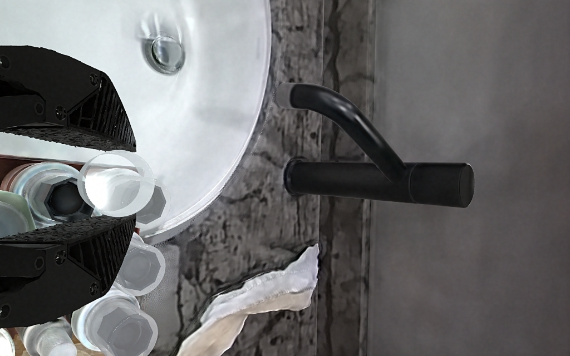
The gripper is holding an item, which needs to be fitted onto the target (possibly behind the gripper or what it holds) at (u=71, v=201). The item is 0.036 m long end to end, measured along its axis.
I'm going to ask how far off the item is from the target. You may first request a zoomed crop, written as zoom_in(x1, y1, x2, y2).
zoom_in(20, 100, 210, 290)
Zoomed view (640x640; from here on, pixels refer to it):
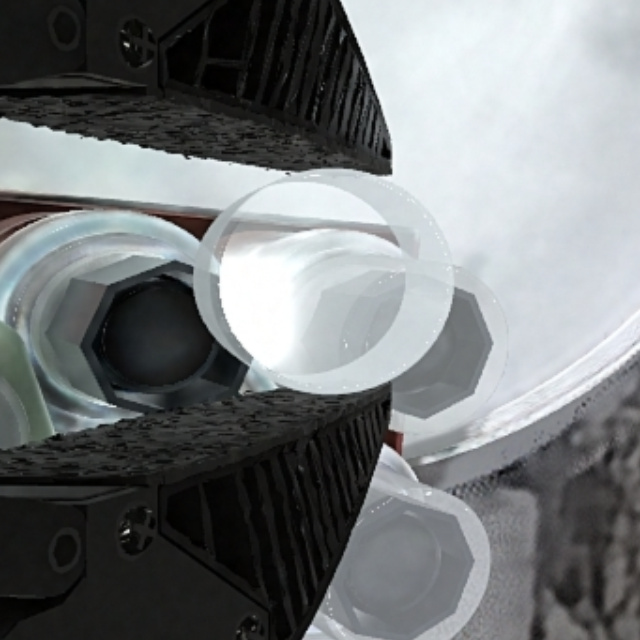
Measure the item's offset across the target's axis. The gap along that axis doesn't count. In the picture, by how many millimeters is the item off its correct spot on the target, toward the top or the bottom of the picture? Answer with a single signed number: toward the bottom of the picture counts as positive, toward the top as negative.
-14 mm
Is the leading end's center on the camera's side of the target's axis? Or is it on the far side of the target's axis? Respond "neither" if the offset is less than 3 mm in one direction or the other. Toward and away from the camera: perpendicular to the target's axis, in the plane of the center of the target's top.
Far side
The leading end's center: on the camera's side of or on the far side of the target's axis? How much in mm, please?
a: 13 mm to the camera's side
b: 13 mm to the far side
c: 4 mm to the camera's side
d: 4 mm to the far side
b
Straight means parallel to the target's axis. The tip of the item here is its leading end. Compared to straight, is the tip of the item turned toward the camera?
No
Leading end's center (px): (303, 278)
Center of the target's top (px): (174, 342)
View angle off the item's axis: 7 deg
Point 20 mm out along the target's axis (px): (213, 353)
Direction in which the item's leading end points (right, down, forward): [-0.54, 0.00, 0.84]
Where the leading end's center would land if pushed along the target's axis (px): (279, 275)
